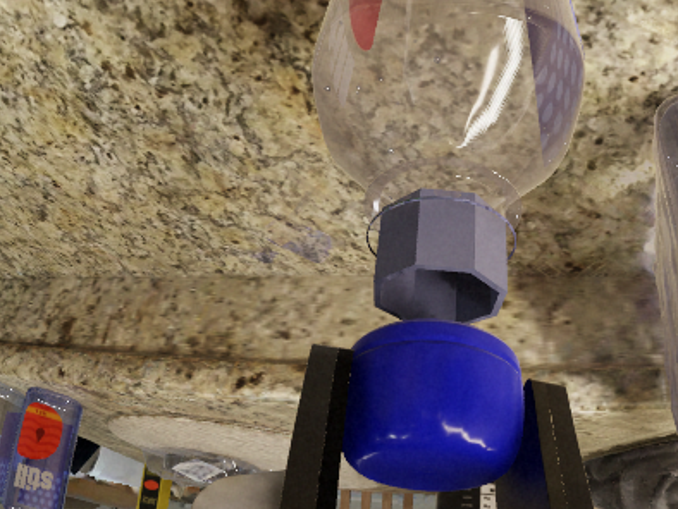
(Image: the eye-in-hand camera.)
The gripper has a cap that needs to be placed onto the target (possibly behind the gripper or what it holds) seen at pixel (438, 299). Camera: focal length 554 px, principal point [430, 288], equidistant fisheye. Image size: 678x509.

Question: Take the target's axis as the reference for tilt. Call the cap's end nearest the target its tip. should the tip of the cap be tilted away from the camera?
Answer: no
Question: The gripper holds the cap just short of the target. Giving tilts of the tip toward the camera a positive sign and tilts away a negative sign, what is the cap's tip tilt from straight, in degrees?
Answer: -9°
